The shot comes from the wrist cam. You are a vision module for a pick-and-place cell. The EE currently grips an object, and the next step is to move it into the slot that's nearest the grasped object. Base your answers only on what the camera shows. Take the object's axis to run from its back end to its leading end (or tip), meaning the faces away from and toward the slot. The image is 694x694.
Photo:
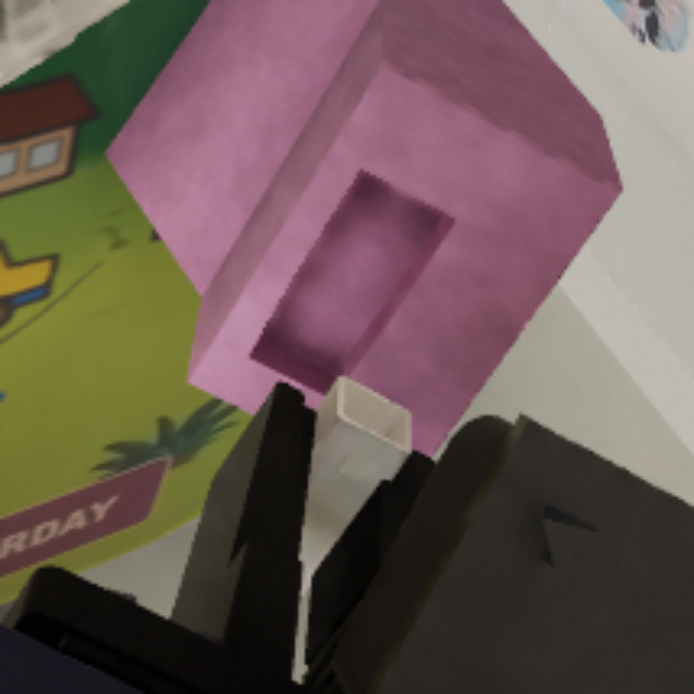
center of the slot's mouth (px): (347, 289)
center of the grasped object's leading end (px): (319, 473)
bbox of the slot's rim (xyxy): [244, 169, 456, 401]
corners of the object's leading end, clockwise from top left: (339, 373), (410, 411), (299, 567), (231, 533)
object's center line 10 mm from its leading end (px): (315, 520)
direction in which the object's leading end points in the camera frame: [0.07, -0.47, 0.88]
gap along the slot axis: 2.1 cm
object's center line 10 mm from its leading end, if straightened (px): (316, 521)
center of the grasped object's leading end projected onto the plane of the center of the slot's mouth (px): (323, 385)
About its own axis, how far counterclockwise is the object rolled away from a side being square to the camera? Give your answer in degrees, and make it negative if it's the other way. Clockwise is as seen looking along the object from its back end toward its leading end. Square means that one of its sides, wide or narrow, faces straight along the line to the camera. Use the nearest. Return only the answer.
-27
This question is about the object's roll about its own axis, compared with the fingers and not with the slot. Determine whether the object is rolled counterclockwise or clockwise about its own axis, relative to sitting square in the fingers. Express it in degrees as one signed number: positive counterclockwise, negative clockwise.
0
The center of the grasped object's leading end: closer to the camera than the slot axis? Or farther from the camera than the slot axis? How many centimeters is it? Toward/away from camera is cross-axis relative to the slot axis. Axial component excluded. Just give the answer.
1.4 cm farther
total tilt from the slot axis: 1°
